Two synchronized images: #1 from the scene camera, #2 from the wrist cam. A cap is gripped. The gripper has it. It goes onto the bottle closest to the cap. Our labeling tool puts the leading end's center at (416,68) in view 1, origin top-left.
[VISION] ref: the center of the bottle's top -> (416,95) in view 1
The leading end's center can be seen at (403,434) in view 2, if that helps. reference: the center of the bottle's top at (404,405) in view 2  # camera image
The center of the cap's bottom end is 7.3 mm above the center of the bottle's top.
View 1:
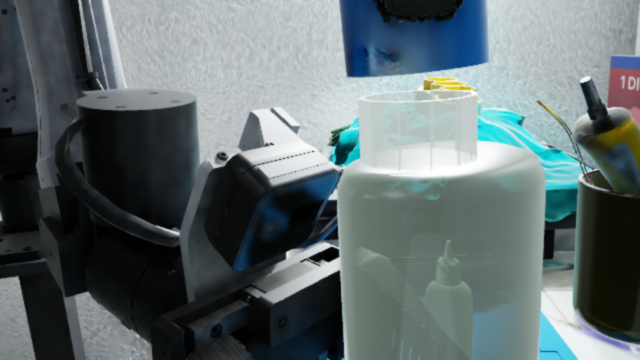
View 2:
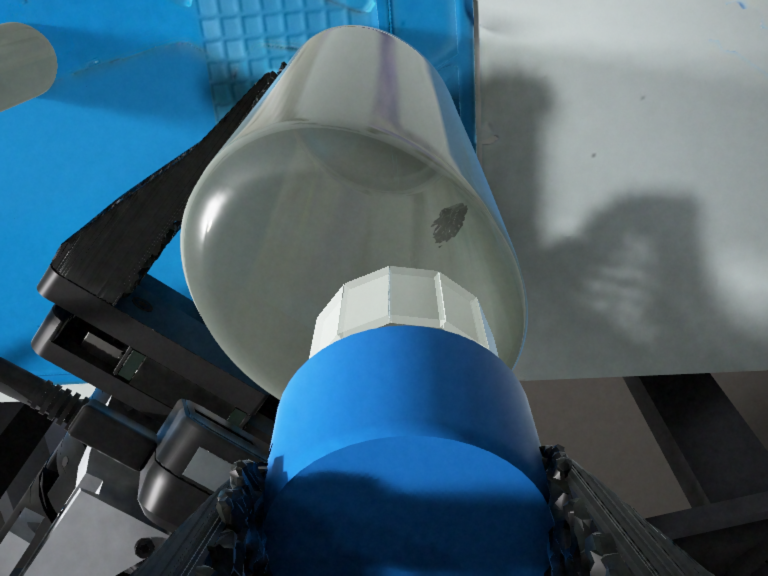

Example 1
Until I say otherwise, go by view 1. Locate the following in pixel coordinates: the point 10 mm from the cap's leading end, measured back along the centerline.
(413,30)

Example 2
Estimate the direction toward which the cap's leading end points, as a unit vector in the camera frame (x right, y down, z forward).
[0.12, 0.96, 0.24]

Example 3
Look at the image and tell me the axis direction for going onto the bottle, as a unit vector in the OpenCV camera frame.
[0.06, 0.97, 0.24]

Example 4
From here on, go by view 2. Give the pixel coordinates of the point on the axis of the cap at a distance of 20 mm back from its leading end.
(408,539)

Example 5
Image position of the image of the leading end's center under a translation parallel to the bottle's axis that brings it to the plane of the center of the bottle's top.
(402,405)

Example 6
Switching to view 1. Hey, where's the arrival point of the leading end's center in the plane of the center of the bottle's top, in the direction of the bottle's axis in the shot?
(416,95)

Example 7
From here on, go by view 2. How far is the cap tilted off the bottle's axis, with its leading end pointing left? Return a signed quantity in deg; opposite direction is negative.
1

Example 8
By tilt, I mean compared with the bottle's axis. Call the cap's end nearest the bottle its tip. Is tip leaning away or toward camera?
toward

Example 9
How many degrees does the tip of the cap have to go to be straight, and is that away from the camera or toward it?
3°, away from the camera

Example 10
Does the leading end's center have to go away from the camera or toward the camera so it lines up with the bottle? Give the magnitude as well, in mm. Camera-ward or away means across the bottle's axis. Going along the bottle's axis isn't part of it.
Toward, 0.1 mm

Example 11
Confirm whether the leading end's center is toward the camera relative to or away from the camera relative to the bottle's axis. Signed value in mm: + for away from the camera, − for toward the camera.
0.1

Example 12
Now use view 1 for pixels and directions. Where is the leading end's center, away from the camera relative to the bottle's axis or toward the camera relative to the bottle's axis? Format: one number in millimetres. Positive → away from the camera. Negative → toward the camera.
0.2
